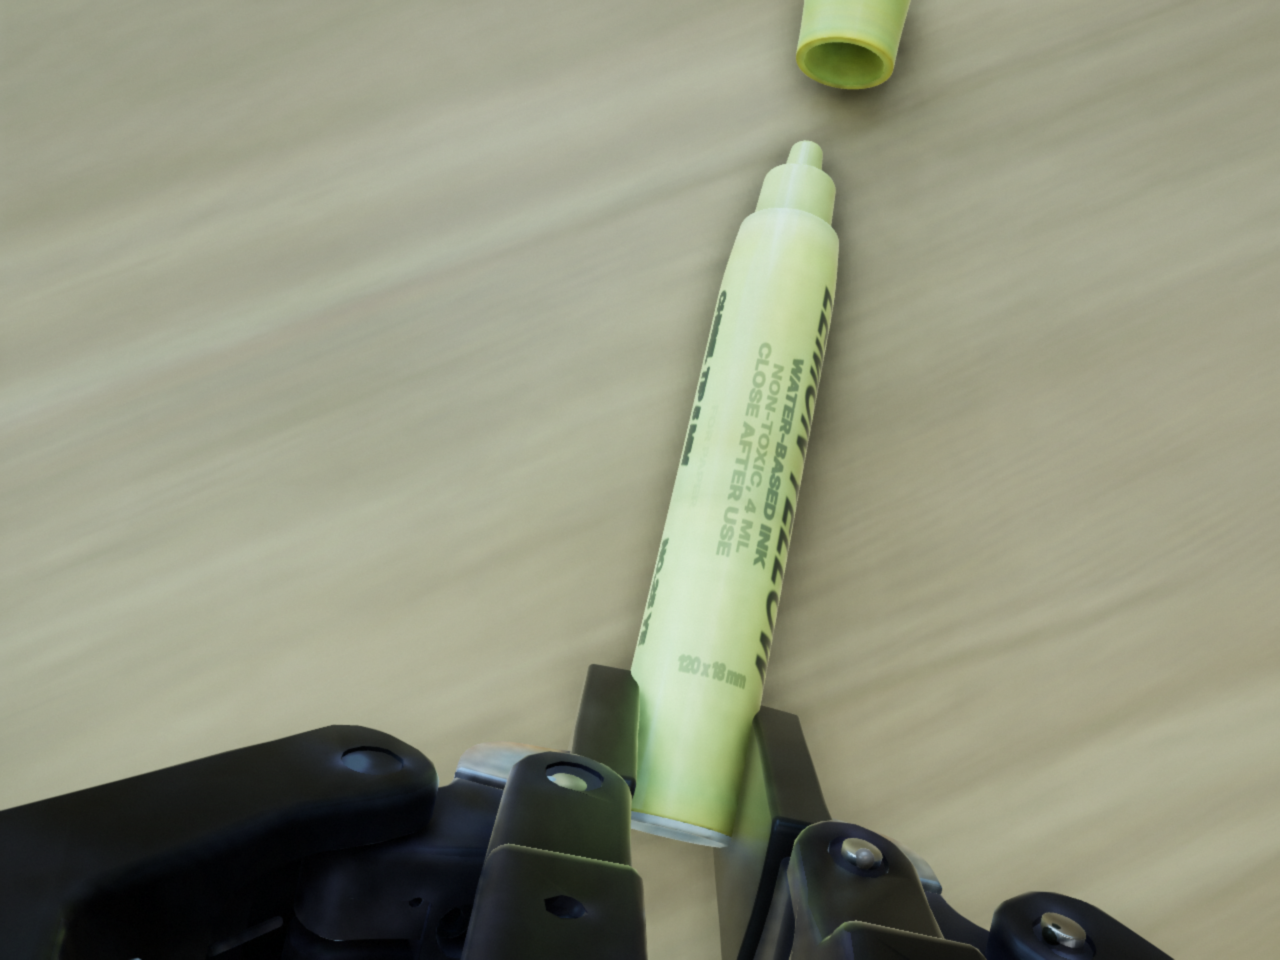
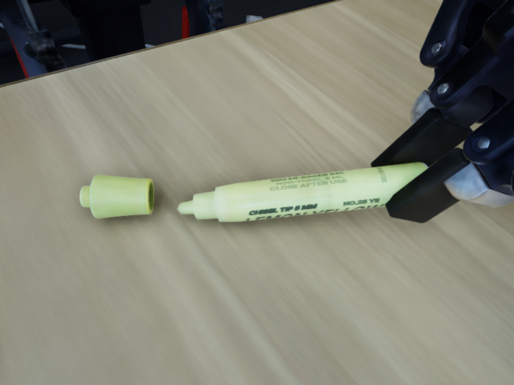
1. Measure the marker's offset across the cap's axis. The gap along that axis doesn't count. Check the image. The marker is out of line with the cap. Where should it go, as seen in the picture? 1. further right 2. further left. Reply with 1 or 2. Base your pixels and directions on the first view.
1
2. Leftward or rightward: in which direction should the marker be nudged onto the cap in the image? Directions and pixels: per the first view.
Rightward
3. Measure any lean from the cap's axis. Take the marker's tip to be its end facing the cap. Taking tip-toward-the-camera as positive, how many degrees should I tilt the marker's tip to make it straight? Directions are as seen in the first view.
13.2 degrees
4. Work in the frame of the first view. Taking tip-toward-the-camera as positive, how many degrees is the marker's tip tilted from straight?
-13.2 degrees
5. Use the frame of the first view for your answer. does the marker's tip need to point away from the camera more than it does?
no
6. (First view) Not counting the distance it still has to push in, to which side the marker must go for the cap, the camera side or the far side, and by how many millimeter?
To the camera side, 6.5 mm.
